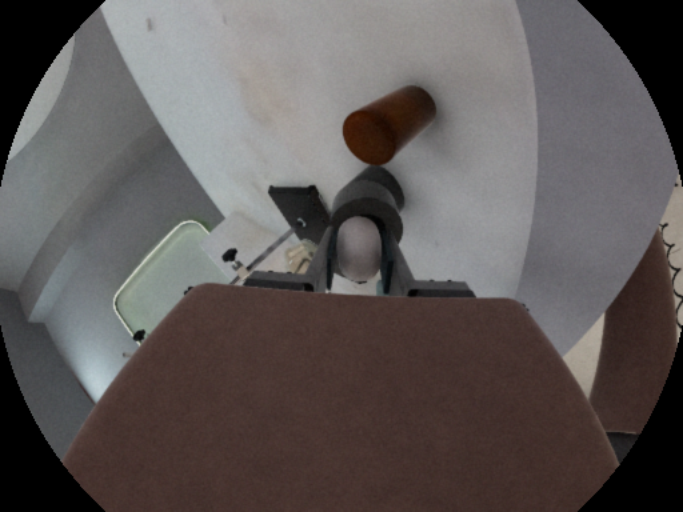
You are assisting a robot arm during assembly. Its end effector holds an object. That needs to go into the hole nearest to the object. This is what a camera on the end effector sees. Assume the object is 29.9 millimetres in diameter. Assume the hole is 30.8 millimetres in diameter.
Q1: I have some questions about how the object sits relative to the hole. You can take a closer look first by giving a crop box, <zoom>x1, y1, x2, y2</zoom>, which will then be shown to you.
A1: <zoom>280, 190, 420, 330</zoom>
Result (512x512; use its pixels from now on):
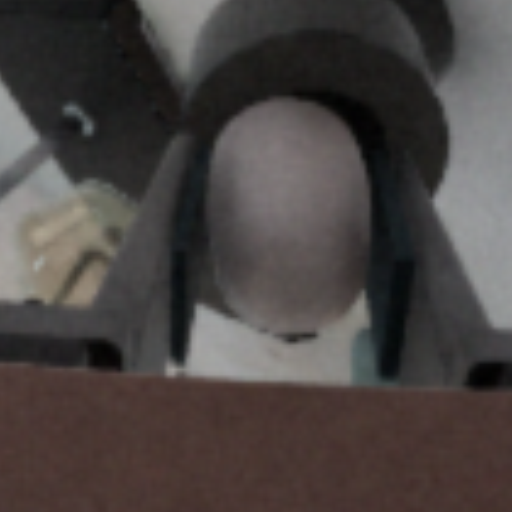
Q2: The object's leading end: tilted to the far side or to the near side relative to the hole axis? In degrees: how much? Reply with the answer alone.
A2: 8 deg to the far side
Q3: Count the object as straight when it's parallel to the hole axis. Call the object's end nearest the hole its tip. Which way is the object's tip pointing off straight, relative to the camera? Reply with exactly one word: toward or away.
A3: away
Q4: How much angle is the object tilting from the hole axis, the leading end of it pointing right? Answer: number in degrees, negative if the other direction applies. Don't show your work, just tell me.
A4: -1
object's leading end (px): (286, 166)
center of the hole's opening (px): (313, 157)
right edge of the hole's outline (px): (389, 153)
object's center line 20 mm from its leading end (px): (288, 213)
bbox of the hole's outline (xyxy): [237, 89, 389, 218]
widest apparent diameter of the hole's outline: 152 px
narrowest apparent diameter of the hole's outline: 127 px
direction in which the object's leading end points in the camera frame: [0.04, -0.49, 0.87]
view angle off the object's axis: 25 deg
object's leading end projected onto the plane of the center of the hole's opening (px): (285, 155)
